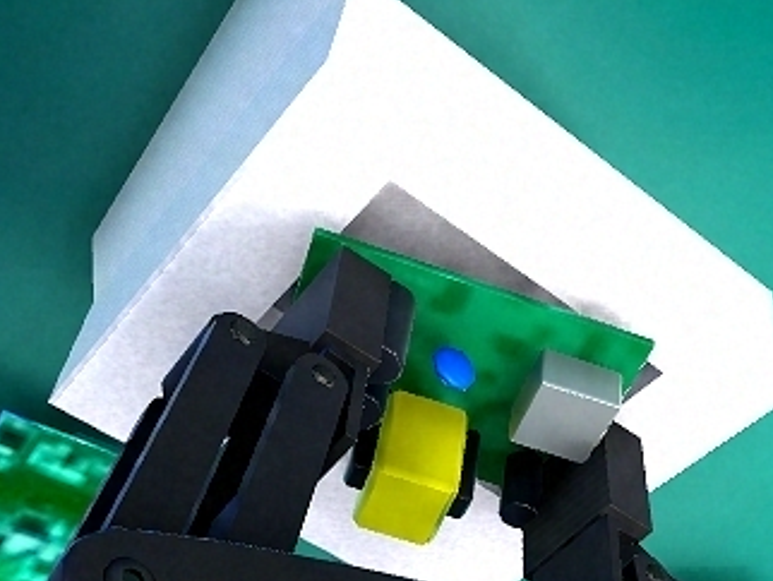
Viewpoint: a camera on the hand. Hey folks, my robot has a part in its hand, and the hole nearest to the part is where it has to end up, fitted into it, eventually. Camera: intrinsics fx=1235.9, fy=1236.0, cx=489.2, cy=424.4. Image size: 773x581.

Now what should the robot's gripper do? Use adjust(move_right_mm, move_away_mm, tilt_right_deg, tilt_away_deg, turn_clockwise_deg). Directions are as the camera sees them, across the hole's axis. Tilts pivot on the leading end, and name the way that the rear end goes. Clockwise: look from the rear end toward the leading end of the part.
adjust(0.0, 0.4, 1, 0, 20)
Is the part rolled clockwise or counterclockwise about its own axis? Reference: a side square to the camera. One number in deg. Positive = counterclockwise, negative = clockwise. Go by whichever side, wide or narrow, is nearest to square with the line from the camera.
-11.2
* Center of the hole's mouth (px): [450, 356]
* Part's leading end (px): [448, 374]
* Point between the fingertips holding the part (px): [460, 393]
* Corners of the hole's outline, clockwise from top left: [389, 179], [664, 373], [499, 496], [238, 340]
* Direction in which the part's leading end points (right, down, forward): [0.09, -0.71, 0.70]
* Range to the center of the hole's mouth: 18.0 cm
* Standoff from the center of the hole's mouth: 4 mm
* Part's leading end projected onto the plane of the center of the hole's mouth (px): [451, 354]
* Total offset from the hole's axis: 0 mm
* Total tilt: 1.3°
